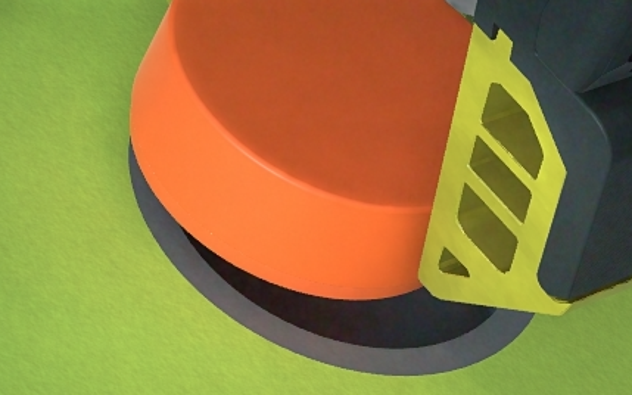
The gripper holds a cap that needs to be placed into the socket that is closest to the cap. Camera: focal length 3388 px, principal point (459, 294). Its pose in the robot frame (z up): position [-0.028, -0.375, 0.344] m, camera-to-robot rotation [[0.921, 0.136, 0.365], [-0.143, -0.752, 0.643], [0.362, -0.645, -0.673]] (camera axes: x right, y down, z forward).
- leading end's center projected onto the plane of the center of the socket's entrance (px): (295, 178)
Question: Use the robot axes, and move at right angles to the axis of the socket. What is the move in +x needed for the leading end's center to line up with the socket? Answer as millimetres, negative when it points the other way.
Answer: +6.5
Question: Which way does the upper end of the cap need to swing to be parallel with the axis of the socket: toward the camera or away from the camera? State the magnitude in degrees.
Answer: toward, 1°
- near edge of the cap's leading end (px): (246, 273)
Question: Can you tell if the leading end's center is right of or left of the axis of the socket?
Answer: left
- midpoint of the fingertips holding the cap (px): (326, 142)
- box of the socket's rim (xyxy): [162, 65, 517, 347]
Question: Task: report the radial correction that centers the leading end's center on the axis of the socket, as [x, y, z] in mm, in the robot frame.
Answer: [6.5, -3.3, 0.0]
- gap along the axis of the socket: 3.0 mm
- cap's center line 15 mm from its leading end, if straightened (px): (339, 88)
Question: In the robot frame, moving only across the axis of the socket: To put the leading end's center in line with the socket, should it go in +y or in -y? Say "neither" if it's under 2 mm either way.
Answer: -y
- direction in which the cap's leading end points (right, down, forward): [-0.37, 0.65, 0.66]
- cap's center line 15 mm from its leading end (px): (340, 87)
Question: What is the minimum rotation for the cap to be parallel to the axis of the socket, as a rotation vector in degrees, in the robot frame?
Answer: [1, -1, 0]
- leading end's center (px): (302, 163)
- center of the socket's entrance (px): (342, 202)
